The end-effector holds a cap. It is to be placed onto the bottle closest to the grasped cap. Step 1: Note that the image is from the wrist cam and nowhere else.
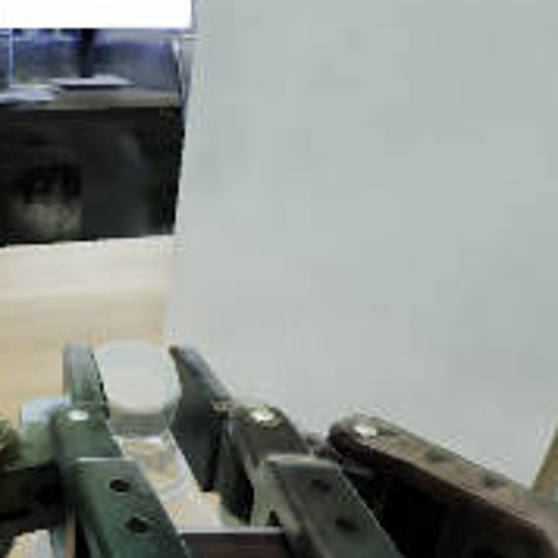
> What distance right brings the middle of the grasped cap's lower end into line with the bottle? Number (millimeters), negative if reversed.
4.2
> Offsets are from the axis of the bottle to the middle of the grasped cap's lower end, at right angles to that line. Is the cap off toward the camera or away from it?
toward
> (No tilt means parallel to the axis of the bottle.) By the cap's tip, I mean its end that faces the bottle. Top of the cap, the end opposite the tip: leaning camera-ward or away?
Camera-ward
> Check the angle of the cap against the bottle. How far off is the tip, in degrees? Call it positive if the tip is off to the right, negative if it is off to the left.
-4°
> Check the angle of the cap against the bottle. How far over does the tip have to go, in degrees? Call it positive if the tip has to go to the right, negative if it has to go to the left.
+4°
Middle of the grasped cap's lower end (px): (129, 400)
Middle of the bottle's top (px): (142, 431)
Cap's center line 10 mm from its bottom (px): (134, 375)
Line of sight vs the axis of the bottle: 54°
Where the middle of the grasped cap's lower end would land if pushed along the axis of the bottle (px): (126, 434)
